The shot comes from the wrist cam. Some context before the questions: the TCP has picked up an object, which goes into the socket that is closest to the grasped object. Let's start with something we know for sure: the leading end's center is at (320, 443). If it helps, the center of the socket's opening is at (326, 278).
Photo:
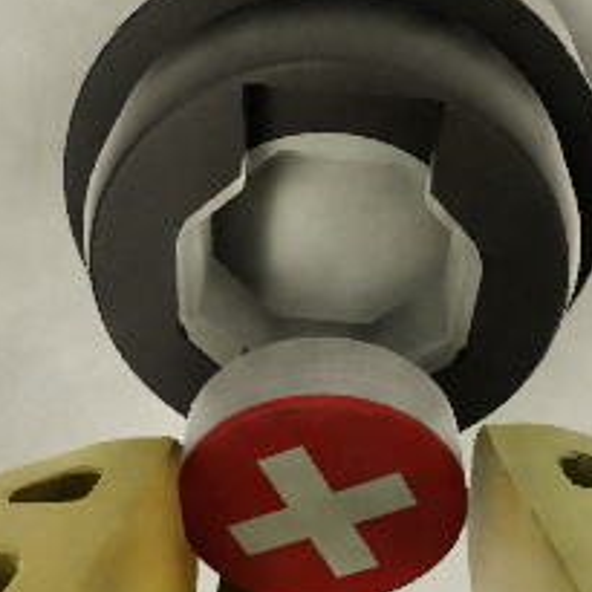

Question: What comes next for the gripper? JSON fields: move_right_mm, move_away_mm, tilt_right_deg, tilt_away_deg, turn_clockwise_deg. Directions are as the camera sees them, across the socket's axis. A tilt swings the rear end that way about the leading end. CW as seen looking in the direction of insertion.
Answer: {"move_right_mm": -0.7, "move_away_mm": -8.2, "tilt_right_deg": -3, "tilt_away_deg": 2, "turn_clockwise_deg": 0}
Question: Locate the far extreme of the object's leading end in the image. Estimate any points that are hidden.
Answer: (313, 534)
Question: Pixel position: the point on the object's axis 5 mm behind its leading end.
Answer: (320, 487)
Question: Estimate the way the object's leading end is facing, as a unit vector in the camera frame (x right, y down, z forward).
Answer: [0.02, -0.62, 0.78]
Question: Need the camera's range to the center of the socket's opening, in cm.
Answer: 8.0 cm
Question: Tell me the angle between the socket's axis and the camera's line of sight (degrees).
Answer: 34.4
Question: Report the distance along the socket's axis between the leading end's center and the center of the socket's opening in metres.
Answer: 0.0116 m
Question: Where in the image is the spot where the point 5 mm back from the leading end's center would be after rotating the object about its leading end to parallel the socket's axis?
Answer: (317, 488)
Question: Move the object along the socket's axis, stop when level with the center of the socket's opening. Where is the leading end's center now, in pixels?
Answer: (328, 353)
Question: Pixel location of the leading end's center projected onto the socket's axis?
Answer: (318, 365)
